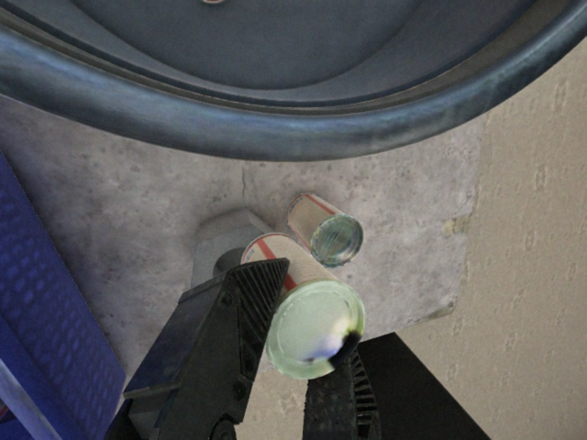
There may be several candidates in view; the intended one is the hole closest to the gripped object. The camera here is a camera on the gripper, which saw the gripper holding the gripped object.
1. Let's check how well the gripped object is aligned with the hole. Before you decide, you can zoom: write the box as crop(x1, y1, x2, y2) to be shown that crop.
crop(100, 120, 400, 420)
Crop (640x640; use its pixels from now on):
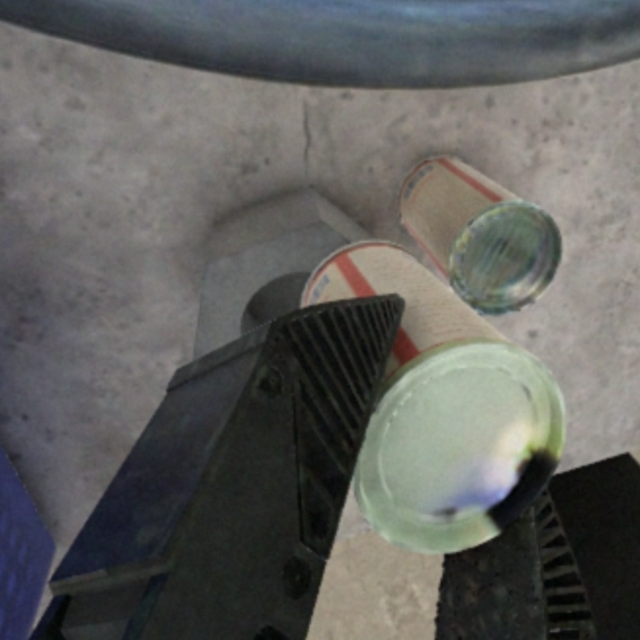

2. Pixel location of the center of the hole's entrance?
(301, 325)

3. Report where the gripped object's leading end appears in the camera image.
(369, 306)

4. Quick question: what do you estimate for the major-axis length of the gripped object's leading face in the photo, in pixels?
139 px

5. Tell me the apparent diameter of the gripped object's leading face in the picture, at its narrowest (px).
123 px

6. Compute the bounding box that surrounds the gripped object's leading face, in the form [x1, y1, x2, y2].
[300, 239, 433, 369]

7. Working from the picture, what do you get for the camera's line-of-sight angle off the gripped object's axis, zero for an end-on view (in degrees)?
26°

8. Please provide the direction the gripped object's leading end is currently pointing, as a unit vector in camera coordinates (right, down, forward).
[-0.32, -0.20, 0.93]

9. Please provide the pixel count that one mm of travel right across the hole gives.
2.3

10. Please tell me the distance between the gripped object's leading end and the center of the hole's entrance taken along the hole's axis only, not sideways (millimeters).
44.0 mm

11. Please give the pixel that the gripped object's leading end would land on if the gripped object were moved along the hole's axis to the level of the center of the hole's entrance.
(349, 259)

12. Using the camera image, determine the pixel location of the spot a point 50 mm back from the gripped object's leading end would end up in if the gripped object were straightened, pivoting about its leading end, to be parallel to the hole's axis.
(403, 388)

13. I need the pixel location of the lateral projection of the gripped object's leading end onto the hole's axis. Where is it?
(311, 383)

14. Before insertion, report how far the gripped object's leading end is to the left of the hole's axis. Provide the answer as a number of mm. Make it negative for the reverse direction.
-28.2

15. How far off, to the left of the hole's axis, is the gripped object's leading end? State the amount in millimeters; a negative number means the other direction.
-28.2

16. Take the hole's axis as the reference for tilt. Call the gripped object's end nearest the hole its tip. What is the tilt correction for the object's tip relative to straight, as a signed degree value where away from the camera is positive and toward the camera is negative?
-6°

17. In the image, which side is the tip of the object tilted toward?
Left

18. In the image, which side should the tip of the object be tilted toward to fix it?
Right

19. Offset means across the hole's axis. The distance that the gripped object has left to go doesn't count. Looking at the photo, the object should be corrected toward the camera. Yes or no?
No

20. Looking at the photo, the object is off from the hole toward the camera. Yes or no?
Yes
